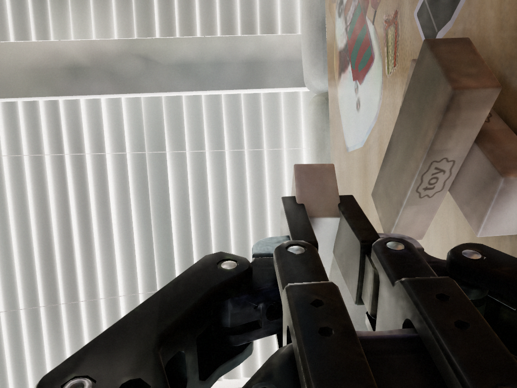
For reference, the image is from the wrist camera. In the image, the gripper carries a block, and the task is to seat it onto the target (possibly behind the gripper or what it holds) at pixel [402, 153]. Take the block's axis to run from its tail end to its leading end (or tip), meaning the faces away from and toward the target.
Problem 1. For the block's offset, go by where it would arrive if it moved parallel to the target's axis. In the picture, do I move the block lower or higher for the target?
Move it higher in the picture.
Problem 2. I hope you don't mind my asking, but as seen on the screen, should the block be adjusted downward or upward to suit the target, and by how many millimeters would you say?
Upward, 34 mm
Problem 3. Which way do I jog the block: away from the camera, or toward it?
toward
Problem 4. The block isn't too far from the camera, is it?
Yes, it is.
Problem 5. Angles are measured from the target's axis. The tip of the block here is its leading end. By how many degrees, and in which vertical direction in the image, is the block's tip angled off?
3° down
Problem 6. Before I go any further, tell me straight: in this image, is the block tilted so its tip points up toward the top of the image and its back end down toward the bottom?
No
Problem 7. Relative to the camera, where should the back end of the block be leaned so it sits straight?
Toward the camera
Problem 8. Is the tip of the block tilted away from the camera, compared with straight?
No
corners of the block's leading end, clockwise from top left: (334, 162), (343, 217), (320, 319), (315, 271)
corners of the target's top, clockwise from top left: (423, 36), (453, 89), (386, 244), (370, 194)
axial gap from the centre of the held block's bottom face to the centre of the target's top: 2.2 cm
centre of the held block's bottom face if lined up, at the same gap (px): (341, 156)
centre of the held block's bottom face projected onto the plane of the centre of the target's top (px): (378, 245)
